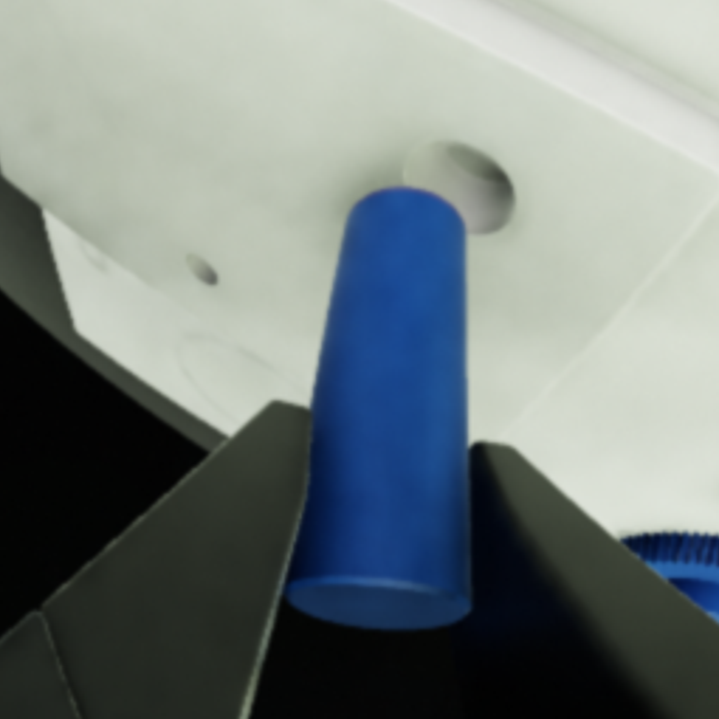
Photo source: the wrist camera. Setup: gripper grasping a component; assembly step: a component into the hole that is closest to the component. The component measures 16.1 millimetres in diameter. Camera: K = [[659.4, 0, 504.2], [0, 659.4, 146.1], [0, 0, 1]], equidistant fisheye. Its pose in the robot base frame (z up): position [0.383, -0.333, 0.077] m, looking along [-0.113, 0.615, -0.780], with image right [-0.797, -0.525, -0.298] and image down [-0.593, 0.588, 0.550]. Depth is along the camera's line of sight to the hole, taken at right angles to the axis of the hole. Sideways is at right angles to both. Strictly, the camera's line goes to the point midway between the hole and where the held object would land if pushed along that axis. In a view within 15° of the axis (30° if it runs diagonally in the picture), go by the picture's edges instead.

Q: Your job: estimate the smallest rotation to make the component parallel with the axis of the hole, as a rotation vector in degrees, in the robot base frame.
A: [-11, 16, 0]
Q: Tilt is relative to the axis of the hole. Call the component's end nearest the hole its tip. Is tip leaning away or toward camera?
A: away
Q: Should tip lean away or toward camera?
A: toward
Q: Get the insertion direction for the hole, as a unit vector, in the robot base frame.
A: [0.00, 0.00, -1.00]
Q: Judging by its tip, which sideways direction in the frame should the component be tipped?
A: Right
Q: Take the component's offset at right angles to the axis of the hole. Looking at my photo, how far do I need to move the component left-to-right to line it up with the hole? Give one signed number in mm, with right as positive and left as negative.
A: +3.2 mm
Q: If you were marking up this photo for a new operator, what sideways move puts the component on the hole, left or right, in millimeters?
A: Right, 3.2 mm
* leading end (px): (405, 232)
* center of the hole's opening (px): (458, 191)
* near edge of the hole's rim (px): (482, 153)
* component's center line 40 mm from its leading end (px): (381, 519)
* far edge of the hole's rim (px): (437, 224)
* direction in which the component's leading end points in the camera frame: [-0.05, -0.57, 0.82]
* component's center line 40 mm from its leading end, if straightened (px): (246, 491)
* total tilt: 20°
